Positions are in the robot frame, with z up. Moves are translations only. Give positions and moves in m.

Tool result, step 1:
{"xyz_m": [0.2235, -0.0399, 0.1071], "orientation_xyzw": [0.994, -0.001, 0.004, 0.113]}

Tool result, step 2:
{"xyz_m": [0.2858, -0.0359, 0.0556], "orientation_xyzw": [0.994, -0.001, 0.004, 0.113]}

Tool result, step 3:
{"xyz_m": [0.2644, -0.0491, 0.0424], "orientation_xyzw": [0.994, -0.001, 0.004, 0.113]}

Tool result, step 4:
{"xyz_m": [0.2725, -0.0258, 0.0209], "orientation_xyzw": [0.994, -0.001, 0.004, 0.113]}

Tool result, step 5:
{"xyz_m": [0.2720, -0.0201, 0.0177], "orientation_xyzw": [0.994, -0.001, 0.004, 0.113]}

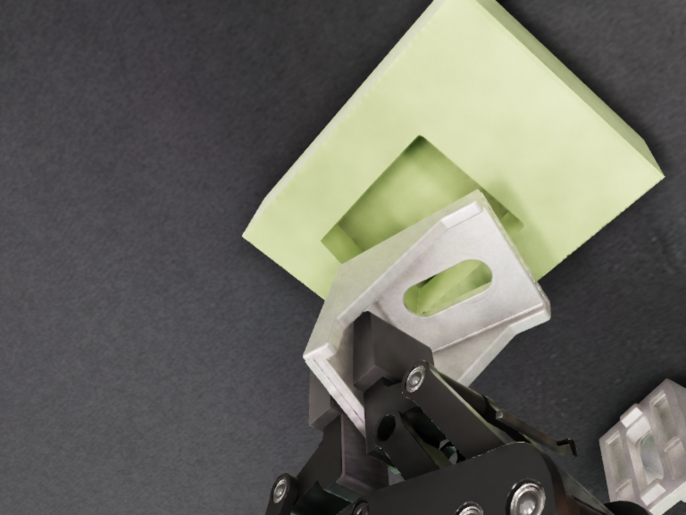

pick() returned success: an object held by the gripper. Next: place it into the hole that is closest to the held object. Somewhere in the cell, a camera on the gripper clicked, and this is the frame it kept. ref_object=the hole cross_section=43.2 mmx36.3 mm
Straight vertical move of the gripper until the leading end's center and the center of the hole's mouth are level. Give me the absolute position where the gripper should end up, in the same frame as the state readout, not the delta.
[0.2720, -0.0201, 0.0014]
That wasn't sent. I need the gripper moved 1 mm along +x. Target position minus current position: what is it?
[0.0010, 0.0000, 0.0000]
